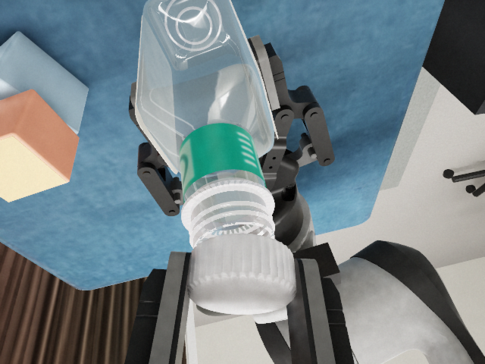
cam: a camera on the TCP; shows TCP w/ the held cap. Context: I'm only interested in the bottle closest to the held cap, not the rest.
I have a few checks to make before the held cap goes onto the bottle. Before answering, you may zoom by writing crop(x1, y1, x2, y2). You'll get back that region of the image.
crop(140, 180, 290, 330)
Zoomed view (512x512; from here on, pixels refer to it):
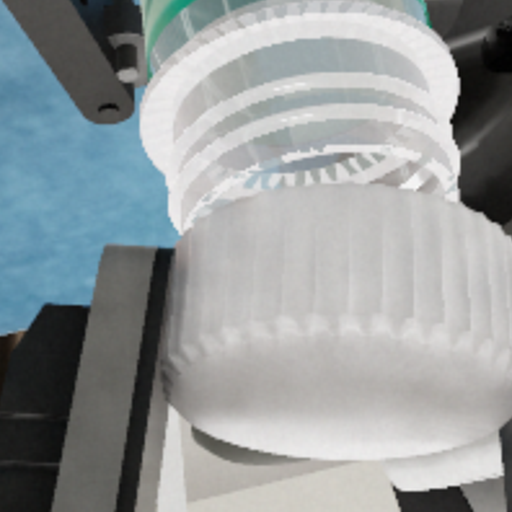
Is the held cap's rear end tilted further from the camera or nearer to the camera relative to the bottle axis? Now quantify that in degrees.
nearer, 1 deg
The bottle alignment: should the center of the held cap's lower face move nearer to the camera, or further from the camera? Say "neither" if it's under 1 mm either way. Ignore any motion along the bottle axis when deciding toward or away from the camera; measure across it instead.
neither
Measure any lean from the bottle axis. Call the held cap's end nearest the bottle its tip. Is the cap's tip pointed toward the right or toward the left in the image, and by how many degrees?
Toward the right, 12°
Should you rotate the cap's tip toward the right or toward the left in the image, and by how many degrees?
Toward the left, 12°
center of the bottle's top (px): (323, 224)
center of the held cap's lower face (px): (346, 270)
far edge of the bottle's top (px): (335, 284)
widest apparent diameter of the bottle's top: 280 px
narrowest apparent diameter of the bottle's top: 135 px
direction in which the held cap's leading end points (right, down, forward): [0.01, -0.76, 0.65]
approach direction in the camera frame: [-0.19, -0.75, 0.63]
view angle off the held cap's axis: 64 deg
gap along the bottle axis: 5.8 mm
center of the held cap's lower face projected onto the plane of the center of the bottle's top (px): (336, 222)
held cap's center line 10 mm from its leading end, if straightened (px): (365, 362)
